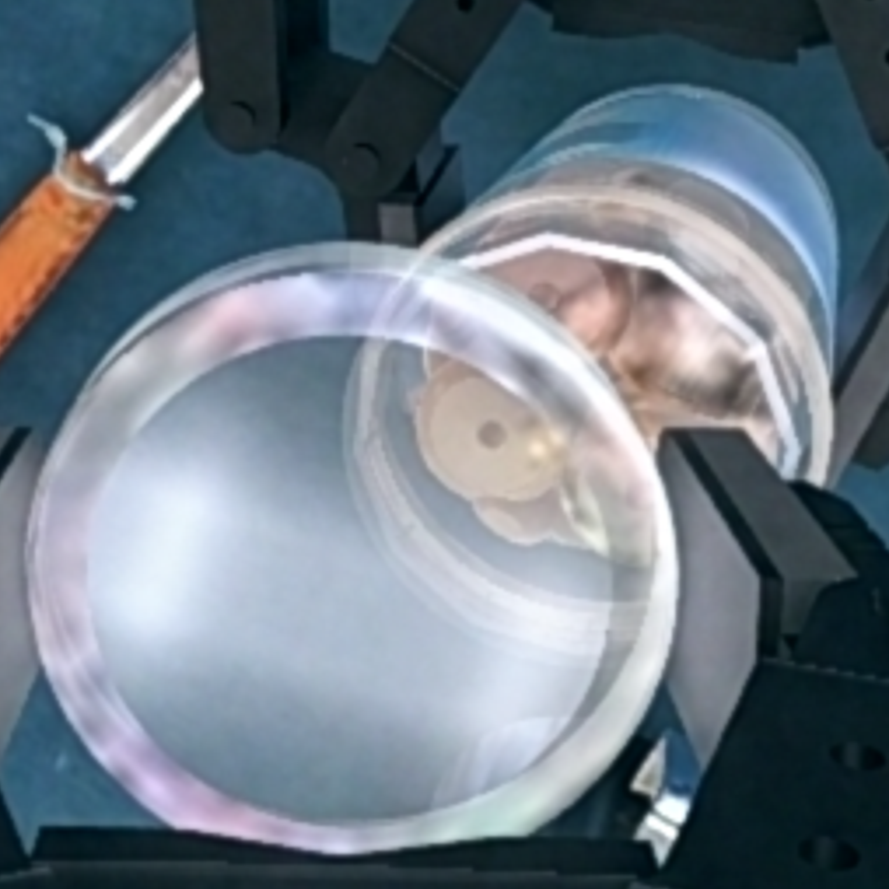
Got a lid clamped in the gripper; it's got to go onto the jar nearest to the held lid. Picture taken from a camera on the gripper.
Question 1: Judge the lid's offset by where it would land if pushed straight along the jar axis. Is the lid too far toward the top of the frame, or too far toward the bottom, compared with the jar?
Too far toward the top
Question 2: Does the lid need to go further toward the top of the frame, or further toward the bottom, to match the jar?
Further toward the bottom
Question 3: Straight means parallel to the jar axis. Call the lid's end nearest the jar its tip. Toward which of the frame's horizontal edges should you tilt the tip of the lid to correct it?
Toward the top edge
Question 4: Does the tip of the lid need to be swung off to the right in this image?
Yes.
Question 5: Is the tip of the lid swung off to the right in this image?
No.
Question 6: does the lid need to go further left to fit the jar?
no
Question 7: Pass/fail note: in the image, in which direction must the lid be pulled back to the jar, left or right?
Right
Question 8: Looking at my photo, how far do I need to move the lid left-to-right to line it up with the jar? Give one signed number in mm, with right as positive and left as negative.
+13 mm
